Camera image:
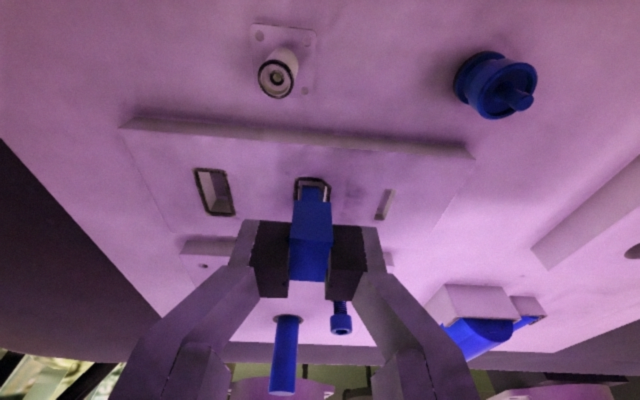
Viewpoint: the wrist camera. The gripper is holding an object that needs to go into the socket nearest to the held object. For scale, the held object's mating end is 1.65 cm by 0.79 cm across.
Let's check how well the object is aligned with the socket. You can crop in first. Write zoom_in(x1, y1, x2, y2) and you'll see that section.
zoom_in(240, 140, 410, 310)
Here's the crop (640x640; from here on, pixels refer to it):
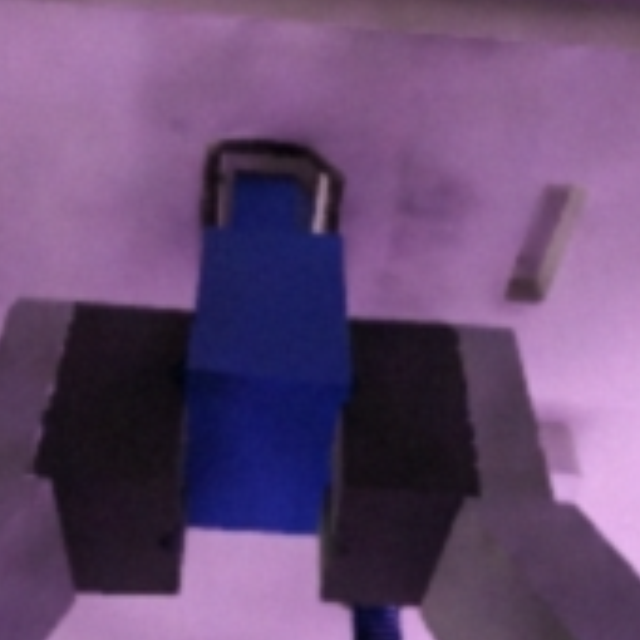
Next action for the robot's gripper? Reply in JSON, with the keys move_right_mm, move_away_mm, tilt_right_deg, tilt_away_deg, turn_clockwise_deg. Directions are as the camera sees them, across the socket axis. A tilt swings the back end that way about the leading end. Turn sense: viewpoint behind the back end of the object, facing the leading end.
{"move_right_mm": 0.1, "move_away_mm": 1.8, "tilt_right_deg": 0, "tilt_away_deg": 0, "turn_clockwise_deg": 0}
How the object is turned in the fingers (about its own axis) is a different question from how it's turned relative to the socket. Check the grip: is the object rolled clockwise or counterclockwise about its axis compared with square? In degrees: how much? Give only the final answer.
1 deg clockwise
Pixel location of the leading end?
(268, 235)
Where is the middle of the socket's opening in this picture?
(269, 232)
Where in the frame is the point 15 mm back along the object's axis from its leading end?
(262, 351)
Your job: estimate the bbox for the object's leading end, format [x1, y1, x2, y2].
[225, 170, 312, 292]
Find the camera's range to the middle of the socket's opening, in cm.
9.1 cm
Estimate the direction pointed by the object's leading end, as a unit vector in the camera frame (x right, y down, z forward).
[0.00, -0.67, 0.74]
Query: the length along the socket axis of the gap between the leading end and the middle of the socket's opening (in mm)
2.4
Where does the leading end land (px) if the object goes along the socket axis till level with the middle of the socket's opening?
(268, 219)
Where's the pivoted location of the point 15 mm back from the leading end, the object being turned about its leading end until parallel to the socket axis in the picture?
(262, 351)
